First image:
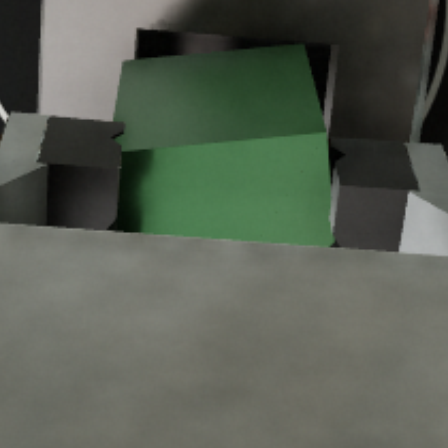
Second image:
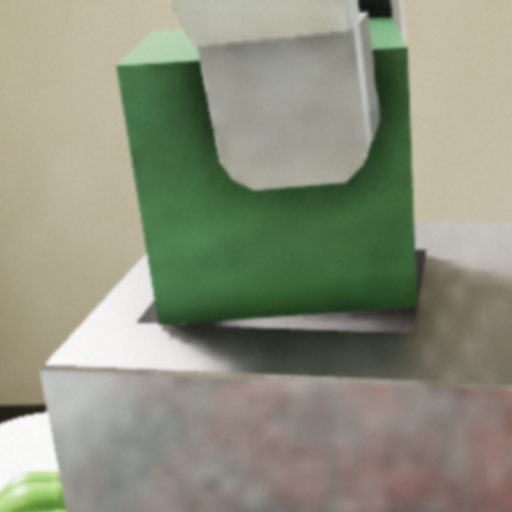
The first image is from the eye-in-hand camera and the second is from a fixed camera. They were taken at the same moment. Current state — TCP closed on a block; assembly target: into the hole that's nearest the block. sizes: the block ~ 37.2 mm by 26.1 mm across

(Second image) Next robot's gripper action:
Roll the block 10° clockwise, as seen from its back end. Then guide it straight in.
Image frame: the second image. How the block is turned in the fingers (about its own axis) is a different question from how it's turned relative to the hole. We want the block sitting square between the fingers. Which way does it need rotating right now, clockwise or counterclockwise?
It needs rotating clockwise, by 10°.
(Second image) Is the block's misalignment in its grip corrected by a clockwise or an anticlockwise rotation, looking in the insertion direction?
Clockwise
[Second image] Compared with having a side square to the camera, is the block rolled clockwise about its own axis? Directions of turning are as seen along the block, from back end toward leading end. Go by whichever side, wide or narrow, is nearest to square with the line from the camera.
yes
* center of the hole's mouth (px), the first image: x=226, y=168
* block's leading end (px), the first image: x=225, y=171
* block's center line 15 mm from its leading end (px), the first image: x=227, y=211
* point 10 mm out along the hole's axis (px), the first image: x=226, y=191
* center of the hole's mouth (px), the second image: x=293, y=283
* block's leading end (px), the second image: x=291, y=276
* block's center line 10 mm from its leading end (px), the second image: x=285, y=218
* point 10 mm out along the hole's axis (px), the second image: x=289, y=224
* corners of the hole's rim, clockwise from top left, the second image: x=198, y=243, x=426, y=249, x=413, y=333, x=135, y=322
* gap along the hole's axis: 1.1 mm
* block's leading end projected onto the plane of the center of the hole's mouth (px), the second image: x=291, y=282
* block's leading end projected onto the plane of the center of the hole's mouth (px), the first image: x=225, y=169
